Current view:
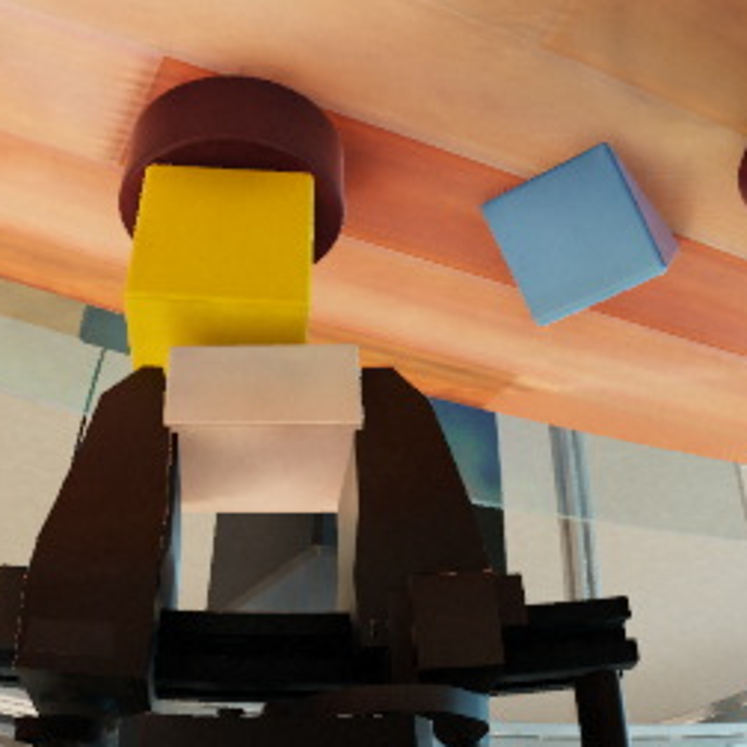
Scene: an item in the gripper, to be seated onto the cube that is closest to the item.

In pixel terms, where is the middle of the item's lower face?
[263, 396]

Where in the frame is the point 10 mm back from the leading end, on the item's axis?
[263, 449]

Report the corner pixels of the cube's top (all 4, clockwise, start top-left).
[120, 294], [312, 307], [298, 403], [133, 391]

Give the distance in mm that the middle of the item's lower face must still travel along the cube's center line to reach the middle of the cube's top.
4.6 mm

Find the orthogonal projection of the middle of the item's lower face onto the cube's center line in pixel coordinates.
[213, 377]

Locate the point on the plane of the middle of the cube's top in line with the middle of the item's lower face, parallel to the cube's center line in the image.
[265, 371]

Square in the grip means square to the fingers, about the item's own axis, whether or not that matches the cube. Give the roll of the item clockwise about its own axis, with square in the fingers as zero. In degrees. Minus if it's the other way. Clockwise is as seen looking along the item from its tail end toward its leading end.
-2

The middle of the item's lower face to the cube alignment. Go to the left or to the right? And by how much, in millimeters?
left, 8.2 mm

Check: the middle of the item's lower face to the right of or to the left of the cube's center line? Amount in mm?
right, 8.2 mm

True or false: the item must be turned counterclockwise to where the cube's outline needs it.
False

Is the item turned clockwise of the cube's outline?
No.

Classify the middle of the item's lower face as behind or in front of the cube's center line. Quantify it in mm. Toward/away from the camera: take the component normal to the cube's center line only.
behind, 4.4 mm

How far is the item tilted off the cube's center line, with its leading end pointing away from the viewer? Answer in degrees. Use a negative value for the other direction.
3

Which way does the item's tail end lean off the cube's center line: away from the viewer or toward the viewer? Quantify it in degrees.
toward, 3°
